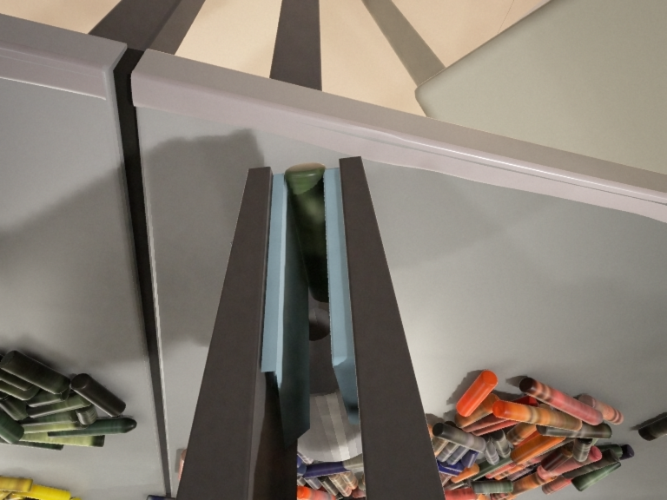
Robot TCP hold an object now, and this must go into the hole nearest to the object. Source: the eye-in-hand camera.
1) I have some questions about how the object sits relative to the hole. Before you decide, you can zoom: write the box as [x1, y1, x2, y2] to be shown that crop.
[190, 160, 430, 400]
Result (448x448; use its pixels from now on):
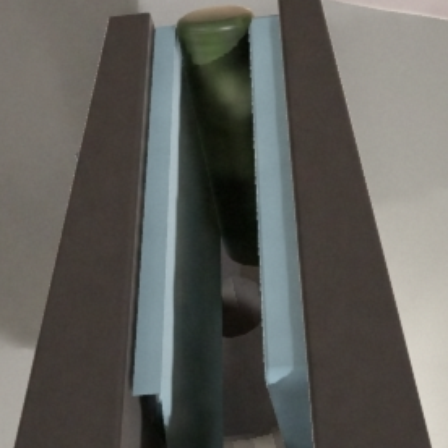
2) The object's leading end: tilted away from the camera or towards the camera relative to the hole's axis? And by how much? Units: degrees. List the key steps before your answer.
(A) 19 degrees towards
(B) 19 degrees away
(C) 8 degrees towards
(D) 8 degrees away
If it were straight, the object would be seen about 38° from end-on
It's seen about 46° from end-on
Its back end leans 46 - 38 = 8° away from the camera, so its leading end points towards the camera
Answer: C
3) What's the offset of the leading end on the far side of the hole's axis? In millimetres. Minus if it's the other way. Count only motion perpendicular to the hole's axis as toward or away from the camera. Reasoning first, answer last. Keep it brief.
Leading end at (258, 252), hole at (231, 306)
Gap along the axis ≈ 7.9 mm
Pushed straight in, it lands at (264, 288)
Its miss has a component of 10.7 px away from the camera
Scale that way ≈ 6.26 px/mm
Offset = 10.7 / 6.26 = 1.7 mm
Answer: 1.7
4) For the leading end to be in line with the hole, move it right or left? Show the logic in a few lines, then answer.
Leading end at (258, 252), hole at (231, 306)
Gap along the axis ≈ 7.9 mm
Pushed straight in, it lands at (264, 288)
Its miss has a component of 36.1 px right
Scale that way ≈ 7.57 px/mm
Offset = 36.1 / 7.57 = 4.8 mm
Answer: left
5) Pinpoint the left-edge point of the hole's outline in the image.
(195, 314)
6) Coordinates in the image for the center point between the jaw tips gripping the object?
(235, 111)
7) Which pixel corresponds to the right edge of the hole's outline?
(267, 298)
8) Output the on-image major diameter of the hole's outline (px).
72
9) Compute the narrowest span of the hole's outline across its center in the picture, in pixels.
59
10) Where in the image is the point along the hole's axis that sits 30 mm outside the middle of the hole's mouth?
(193, 146)
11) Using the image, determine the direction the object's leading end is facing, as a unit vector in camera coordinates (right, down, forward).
[0.12, 0.77, 0.62]
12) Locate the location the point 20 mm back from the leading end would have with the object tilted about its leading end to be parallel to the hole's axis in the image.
(238, 139)
